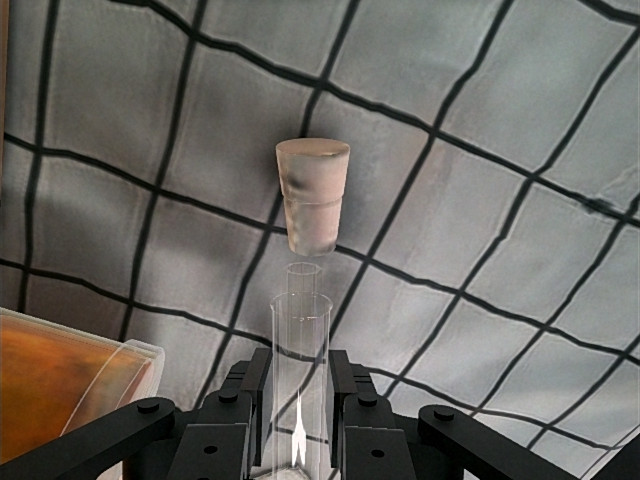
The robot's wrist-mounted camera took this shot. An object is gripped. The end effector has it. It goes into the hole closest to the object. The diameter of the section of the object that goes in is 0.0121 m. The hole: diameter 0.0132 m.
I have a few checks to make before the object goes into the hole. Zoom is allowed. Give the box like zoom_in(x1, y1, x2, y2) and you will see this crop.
zoom_in(260, 210, 440, 390)
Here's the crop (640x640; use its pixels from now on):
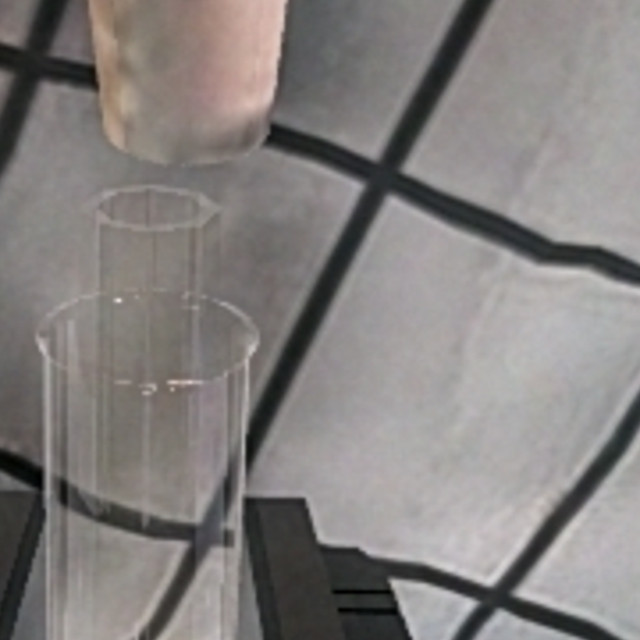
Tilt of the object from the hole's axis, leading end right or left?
Right
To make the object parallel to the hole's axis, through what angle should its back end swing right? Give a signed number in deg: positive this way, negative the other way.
+2
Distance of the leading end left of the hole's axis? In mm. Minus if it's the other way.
+3.3
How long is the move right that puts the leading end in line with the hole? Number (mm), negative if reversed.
+3.3
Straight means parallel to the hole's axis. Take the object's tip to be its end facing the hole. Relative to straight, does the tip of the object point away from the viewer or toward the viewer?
away
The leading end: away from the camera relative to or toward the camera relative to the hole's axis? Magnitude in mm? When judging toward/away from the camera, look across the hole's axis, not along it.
Away, 0.2 mm
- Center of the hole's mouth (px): (186,128)
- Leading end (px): (151,207)
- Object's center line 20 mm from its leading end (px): (146,405)
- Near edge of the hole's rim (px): (187,163)
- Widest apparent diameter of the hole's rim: 148 px
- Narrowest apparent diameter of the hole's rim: 65 px
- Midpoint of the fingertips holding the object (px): (141,614)
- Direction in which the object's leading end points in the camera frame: [0.03, -0.96, -0.27]
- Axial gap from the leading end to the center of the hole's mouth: 8.2 mm
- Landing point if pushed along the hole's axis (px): (150,127)
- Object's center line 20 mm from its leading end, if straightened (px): (152,385)
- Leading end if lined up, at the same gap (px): (186,208)
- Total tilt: 10 degrees
